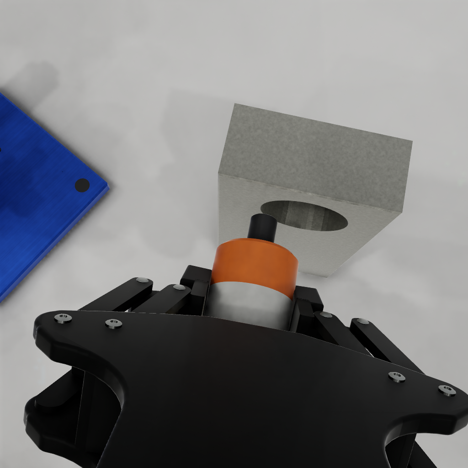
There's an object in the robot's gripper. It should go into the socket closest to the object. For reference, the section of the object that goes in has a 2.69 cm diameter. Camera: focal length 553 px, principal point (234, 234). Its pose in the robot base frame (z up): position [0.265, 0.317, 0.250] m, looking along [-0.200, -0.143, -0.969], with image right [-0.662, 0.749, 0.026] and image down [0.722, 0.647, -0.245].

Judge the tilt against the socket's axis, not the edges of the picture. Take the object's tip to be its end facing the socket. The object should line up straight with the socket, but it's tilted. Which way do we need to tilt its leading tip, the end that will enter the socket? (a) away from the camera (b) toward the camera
b

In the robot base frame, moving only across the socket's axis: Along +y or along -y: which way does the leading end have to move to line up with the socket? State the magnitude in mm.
+y, 12.5 mm

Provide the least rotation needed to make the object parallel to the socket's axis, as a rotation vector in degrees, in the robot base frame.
[-5, 9, -1]

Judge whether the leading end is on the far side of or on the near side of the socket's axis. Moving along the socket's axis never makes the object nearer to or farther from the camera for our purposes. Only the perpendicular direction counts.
near side

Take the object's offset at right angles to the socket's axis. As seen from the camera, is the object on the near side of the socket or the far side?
near

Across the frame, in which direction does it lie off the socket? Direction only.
left

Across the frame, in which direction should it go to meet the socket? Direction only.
right

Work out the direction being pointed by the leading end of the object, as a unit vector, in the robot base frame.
[-0.85, -0.50, -0.17]

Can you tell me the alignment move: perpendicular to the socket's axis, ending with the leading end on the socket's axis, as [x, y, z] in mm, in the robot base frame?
[-7.0, 12.5, -17.5]

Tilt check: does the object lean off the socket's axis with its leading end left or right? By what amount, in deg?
left, 2°

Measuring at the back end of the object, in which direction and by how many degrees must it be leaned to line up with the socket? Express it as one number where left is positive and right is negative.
+2°

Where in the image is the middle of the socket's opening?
(303, 216)

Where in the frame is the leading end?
(264, 218)

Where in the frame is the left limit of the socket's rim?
(260, 208)

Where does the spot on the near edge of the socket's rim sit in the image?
(307, 202)

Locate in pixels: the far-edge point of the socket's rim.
(299, 228)

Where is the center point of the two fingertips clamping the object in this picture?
(248, 299)

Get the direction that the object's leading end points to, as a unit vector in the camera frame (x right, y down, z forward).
[0.18, -0.89, 0.41]

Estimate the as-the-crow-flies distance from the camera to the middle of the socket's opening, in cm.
20.5 cm

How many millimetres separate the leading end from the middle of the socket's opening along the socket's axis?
9.2 mm

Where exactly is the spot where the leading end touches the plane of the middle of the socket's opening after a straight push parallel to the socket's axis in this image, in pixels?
(269, 193)
